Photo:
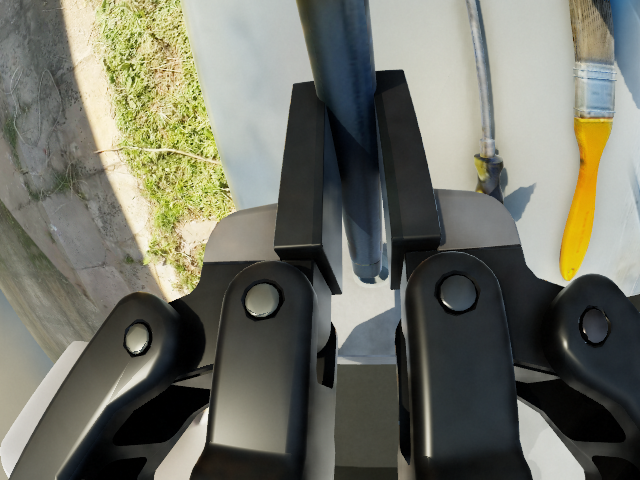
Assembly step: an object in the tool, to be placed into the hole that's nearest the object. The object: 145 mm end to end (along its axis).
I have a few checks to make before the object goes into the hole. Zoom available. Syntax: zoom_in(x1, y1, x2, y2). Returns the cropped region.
zoom_in(290, 190, 410, 310)
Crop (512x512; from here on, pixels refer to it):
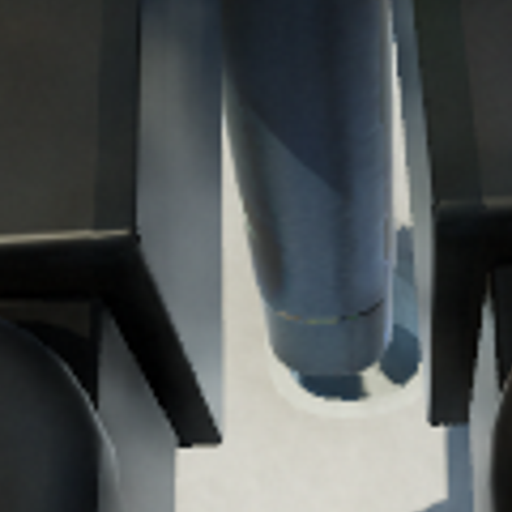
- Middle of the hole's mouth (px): (353, 333)
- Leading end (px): (330, 324)
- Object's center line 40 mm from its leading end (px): (301, 33)
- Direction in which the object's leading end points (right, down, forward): [0.17, 0.51, 0.84]
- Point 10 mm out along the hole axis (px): (343, 288)
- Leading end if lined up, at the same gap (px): (350, 319)
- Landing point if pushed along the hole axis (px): (333, 339)
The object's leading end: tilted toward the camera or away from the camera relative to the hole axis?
Toward
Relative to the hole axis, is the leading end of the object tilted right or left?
Left
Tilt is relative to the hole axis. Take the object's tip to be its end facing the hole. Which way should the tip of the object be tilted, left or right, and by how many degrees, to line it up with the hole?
Right, 4 degrees
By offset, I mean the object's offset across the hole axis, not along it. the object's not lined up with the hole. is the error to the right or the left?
to the left
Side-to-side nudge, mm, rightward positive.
1.8 mm
